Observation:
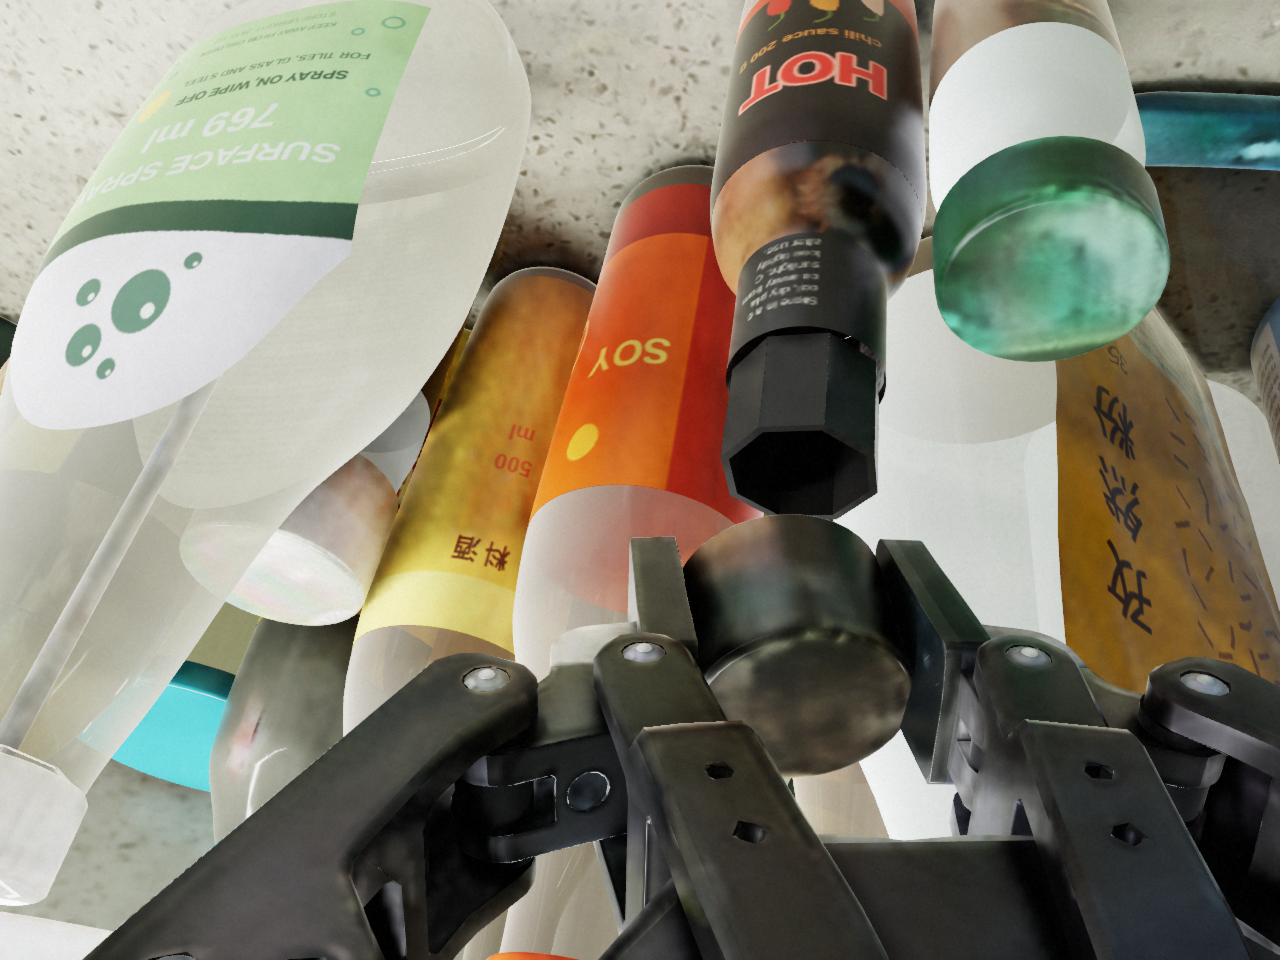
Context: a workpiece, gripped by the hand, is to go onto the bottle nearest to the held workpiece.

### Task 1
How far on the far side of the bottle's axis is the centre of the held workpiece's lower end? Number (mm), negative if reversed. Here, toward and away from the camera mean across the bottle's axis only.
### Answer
1.3
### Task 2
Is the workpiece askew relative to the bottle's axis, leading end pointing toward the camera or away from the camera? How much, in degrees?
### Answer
13 degrees away
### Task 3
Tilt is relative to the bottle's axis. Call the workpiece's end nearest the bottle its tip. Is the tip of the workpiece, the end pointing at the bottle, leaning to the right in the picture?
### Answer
No
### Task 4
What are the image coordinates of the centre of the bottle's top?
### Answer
x=799, y=474
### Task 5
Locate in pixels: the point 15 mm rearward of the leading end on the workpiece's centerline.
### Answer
x=790, y=661
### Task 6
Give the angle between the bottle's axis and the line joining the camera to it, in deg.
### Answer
51
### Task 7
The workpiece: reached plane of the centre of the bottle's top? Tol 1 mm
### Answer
No
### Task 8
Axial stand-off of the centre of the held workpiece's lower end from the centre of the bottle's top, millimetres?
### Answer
23.7 mm
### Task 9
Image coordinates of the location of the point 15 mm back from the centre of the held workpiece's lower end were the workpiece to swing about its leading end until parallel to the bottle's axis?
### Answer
x=770, y=673
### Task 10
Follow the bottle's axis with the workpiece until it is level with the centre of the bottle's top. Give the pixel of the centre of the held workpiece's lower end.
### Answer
x=786, y=478
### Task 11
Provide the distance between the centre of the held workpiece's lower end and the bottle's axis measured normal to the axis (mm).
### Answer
2.5
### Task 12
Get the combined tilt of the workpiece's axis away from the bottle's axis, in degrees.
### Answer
17
